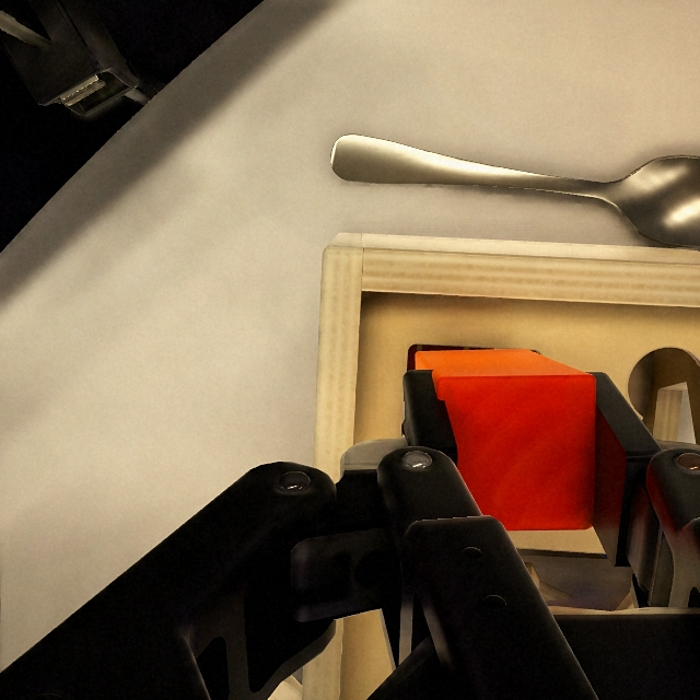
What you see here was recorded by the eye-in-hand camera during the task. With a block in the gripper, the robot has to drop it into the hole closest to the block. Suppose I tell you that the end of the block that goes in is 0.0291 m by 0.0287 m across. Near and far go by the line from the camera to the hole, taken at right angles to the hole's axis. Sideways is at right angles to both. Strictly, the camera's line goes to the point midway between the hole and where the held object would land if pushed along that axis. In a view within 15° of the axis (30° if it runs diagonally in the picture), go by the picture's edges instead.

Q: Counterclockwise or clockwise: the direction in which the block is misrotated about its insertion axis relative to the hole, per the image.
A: counterclockwise
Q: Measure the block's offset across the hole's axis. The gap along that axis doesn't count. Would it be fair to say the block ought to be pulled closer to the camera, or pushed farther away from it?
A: pushed
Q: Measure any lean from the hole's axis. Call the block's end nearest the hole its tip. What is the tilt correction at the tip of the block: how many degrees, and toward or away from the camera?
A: 4.4° toward the camera
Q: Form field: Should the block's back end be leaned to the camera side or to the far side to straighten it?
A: The back end should be leaned 4.4° to the far side.
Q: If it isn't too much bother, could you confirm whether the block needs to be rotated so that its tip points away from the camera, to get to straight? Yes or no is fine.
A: No
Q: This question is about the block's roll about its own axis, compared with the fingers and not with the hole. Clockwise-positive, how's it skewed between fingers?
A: -1.8°
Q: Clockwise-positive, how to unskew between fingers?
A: +1.8°
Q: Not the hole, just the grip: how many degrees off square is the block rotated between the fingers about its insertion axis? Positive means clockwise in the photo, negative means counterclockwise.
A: -1.8°
